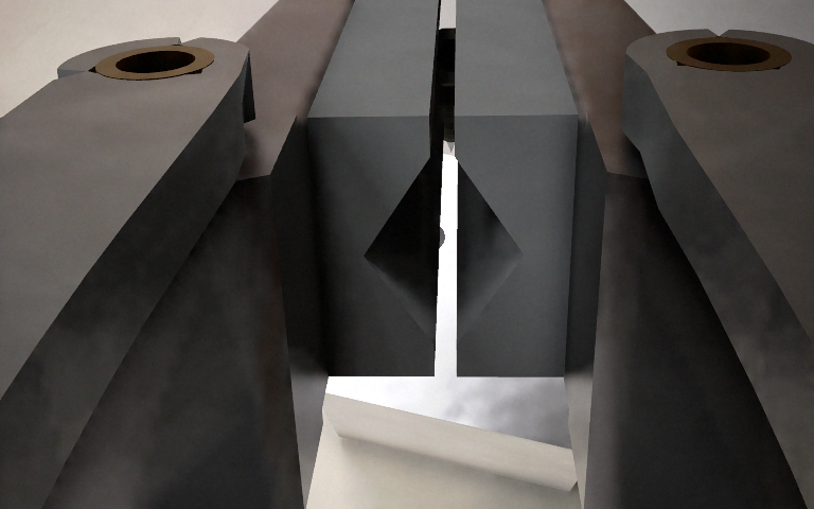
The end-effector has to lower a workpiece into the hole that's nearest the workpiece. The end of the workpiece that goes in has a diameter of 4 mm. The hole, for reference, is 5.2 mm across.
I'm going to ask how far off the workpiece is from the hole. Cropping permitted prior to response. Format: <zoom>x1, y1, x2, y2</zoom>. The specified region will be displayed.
<zoom>280, 0, 640, 360</zoom>
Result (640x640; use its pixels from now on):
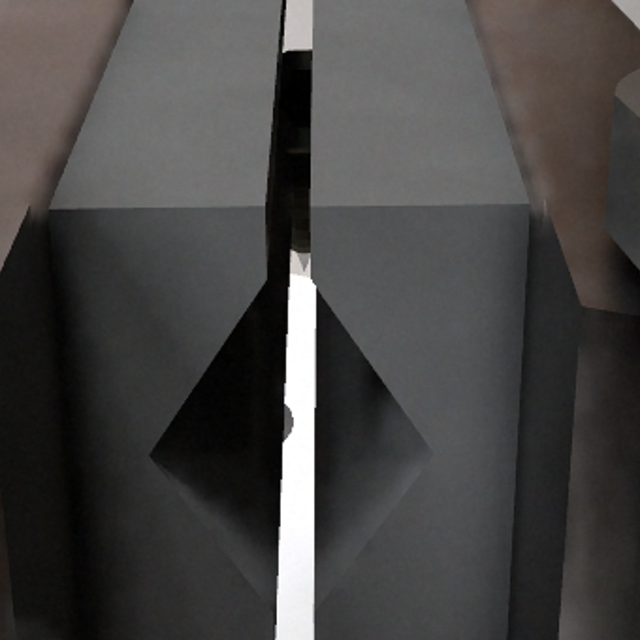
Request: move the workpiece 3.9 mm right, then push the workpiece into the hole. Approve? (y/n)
No. That move goes the wrong way. Swing the workpiece's top 3° away from the camera, pivoting on its lower end. Shift the workpiece 3.9 mm left. Then slide it straight in.
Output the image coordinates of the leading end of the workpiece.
(304, 272)
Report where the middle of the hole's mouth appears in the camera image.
(266, 421)
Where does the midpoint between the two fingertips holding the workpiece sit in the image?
(303, 48)
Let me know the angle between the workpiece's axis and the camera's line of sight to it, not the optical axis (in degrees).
24°
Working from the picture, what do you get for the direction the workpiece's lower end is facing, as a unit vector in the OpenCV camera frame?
[0.05, 0.32, 0.95]
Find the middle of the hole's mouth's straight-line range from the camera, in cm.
16.5 cm
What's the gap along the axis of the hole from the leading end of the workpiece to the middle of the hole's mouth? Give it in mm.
29.6 mm
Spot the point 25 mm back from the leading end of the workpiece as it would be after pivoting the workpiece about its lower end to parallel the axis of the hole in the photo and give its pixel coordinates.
(301, 95)
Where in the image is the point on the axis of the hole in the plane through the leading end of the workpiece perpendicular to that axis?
(255, 277)
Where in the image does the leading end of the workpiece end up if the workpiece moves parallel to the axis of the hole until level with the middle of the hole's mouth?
(307, 417)
